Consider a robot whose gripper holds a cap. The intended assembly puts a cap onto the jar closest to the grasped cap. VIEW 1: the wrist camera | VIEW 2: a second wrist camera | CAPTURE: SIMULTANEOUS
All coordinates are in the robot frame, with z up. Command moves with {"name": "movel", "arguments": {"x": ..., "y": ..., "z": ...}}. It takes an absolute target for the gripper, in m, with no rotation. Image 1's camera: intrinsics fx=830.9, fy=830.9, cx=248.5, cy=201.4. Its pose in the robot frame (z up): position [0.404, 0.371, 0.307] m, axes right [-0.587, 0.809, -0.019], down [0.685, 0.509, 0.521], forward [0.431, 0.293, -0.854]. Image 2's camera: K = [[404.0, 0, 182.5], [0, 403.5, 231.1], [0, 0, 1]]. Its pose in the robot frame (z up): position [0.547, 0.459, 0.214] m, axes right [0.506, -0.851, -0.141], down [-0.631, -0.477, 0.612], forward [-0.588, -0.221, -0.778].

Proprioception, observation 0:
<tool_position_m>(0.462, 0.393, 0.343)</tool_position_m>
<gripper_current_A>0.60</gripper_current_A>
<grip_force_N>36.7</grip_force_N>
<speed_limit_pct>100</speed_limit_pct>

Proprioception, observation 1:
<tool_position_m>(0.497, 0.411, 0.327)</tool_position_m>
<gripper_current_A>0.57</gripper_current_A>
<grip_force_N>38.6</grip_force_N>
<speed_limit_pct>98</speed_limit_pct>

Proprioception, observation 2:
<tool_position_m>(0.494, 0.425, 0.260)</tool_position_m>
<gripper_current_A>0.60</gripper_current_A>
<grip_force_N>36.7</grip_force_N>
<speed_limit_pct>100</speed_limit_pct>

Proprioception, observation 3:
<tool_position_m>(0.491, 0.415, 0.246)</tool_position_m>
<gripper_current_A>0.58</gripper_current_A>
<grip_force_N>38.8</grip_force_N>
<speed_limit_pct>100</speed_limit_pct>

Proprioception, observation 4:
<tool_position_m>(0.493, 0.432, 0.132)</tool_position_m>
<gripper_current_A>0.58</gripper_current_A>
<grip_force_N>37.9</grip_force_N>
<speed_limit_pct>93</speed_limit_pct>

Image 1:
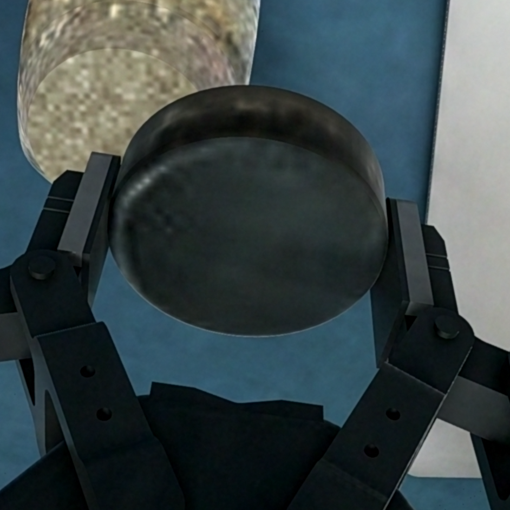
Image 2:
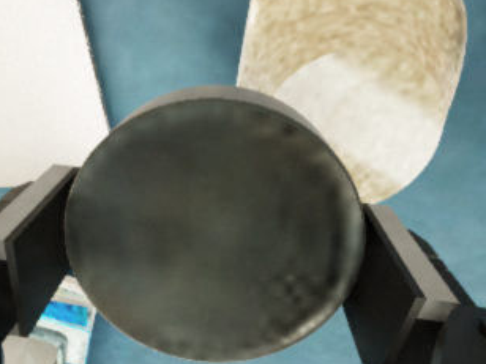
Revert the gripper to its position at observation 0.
{"name": "movel", "arguments": {"x": 0.462, "y": 0.393, "z": 0.343}}
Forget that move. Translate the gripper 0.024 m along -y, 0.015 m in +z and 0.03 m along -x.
{"name": "movel", "arguments": {"x": 0.463, "y": 0.408, "z": 0.147}}
